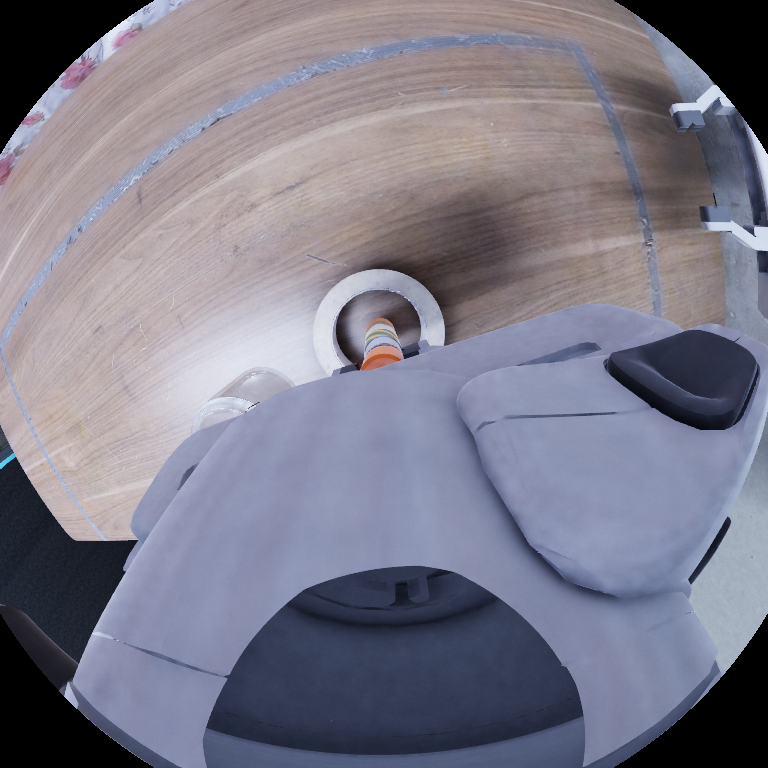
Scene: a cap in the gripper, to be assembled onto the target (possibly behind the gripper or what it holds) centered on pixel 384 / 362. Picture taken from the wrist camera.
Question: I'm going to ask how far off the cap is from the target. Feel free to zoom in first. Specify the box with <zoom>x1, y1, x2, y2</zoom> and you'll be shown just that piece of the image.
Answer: <zoom>340, 300, 440, 400</zoom>
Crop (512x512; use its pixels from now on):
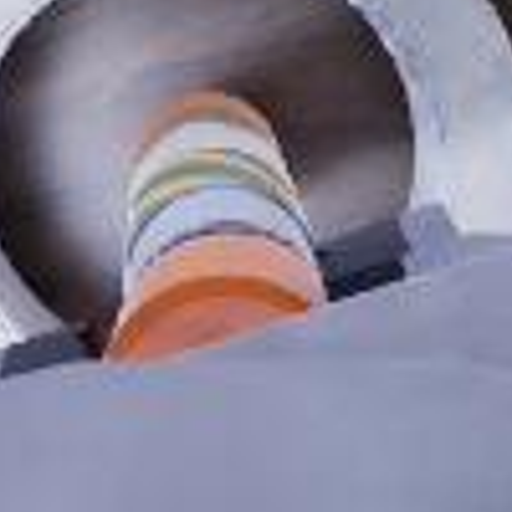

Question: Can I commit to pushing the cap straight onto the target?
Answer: Not yet. Tilt the cap's back end 3° to the right and 4° away from the viewer, pivoting on its leading end. Then slide it straight on.

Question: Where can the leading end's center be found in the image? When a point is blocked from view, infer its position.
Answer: [231, 345]

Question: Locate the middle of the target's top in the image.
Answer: [227, 318]

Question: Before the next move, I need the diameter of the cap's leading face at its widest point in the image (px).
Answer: 230 px

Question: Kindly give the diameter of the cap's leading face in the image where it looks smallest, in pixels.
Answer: 221 px

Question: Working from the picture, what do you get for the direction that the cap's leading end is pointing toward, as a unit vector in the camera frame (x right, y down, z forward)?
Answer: [0.03, -0.30, 0.95]

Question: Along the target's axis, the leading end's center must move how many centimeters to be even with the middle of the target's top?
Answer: 1.04 cm

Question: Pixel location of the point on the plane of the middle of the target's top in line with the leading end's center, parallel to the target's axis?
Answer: [227, 319]
